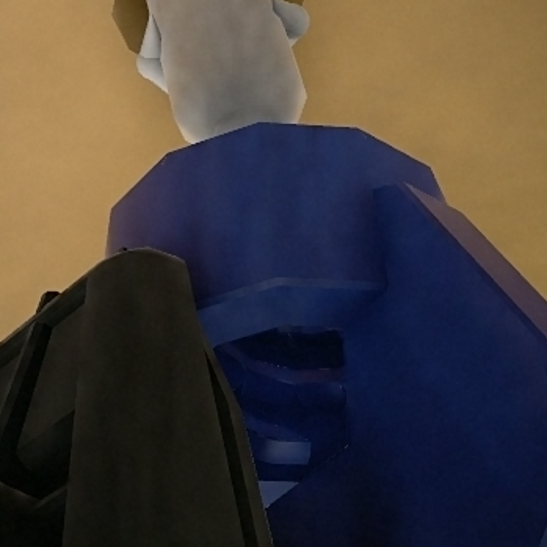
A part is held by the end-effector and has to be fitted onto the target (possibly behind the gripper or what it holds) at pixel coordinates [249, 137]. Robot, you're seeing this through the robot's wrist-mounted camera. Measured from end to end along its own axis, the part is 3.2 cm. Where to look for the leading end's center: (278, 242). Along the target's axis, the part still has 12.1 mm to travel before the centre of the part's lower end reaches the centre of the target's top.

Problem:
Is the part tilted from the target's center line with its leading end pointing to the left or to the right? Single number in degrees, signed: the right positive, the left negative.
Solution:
7
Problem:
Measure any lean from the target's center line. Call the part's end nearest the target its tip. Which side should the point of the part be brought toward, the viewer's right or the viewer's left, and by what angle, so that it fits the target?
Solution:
The viewer's left, 7°
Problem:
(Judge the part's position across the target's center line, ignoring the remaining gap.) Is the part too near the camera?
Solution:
Yes
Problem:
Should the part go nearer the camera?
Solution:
No
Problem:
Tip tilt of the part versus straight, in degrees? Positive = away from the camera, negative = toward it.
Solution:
+2°
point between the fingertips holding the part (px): (273, 408)
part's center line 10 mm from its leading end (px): (293, 374)
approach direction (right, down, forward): [-0.17, -0.68, 0.71]
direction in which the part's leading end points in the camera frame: [-0.04, -0.68, 0.73]
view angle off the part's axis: 48 degrees
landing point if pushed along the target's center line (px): (240, 107)
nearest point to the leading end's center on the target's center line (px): (286, 273)
